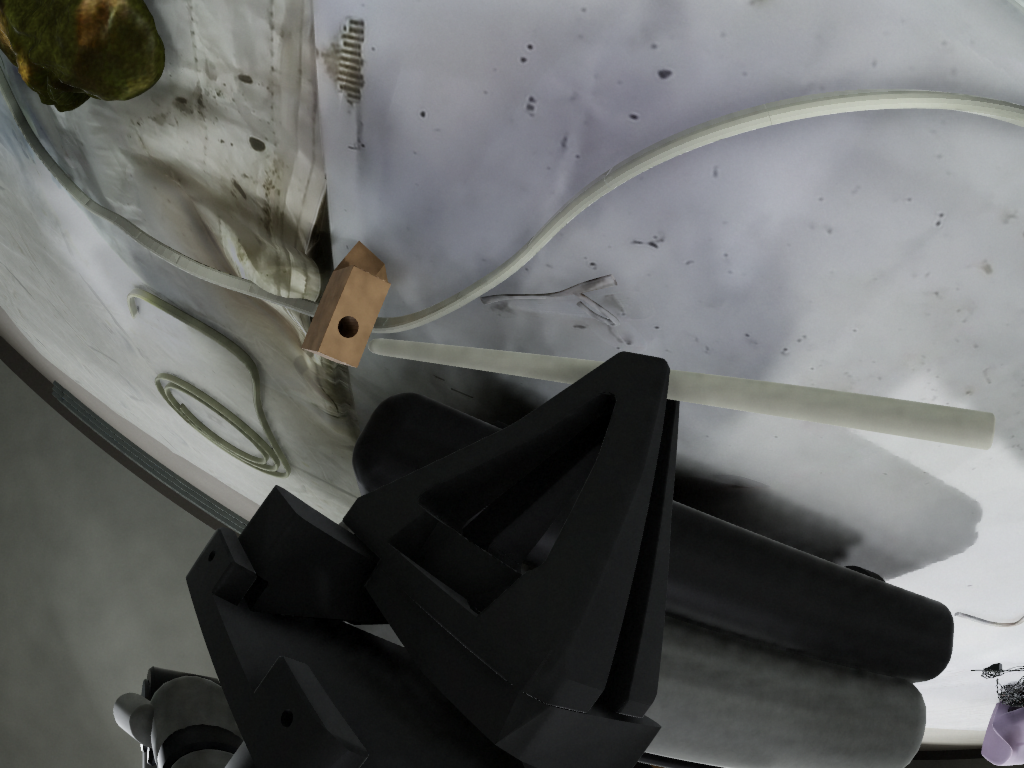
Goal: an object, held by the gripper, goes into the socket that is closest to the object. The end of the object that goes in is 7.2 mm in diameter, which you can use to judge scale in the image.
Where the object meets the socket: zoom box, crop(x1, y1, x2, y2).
crop(330, 290, 430, 390)
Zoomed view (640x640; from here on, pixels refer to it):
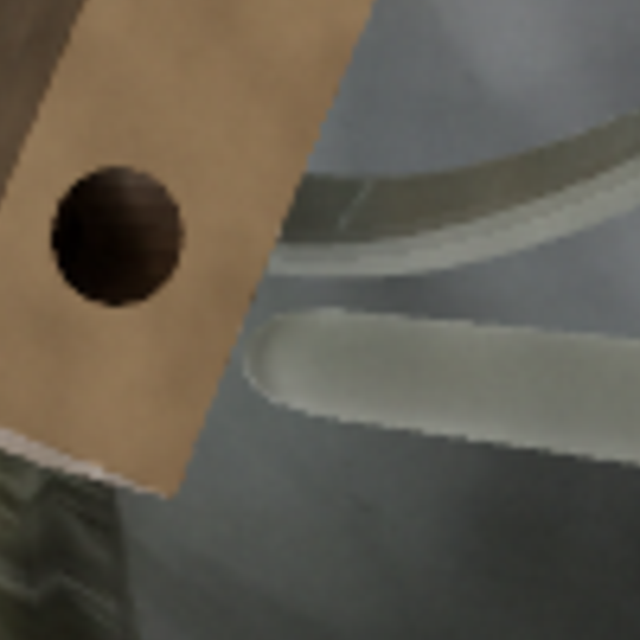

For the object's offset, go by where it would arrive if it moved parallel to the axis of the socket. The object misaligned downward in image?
Yes

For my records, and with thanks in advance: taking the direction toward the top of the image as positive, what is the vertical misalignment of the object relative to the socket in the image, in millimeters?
-7.7 mm

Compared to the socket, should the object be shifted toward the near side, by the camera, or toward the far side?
Toward the near side, 5.1 mm.

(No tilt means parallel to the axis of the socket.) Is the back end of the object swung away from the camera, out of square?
Yes

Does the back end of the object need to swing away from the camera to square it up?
No

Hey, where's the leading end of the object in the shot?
(267, 356)

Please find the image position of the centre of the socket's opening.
(117, 236)

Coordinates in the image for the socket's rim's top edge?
(124, 165)

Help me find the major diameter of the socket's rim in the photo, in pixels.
141

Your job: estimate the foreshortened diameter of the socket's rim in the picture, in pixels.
131

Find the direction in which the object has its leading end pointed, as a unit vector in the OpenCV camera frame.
[-0.70, -0.12, 0.71]

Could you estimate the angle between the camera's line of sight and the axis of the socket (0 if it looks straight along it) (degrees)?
17

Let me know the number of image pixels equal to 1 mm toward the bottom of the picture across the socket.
13.5

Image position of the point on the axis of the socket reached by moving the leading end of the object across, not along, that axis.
(209, 239)

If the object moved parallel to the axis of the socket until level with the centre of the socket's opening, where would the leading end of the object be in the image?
(172, 344)
